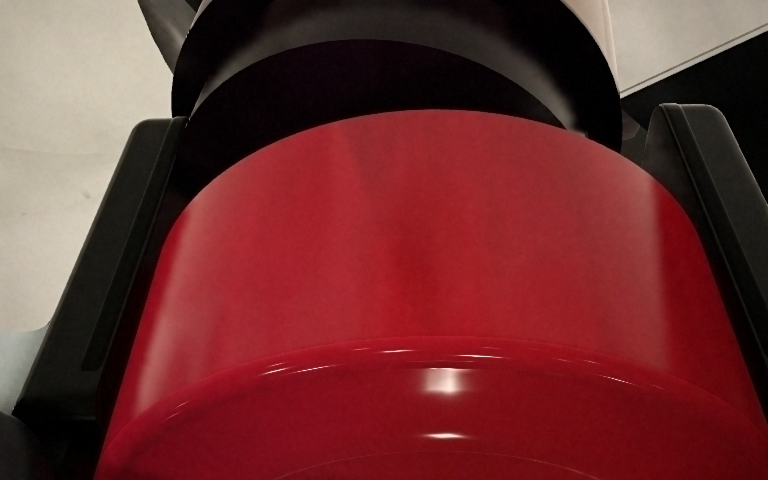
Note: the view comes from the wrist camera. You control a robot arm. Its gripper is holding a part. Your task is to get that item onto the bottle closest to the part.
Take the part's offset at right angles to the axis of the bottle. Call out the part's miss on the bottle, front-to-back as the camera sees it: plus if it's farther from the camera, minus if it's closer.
+2.0 mm
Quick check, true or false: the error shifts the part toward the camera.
False
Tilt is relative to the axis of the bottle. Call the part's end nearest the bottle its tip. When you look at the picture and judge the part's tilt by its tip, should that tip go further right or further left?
The tip should go further right.
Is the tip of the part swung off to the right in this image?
No.
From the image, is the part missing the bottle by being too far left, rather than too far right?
No
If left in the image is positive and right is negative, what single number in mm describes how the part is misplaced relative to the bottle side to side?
-5.7 mm
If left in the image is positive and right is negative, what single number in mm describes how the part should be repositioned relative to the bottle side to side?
+5.7 mm
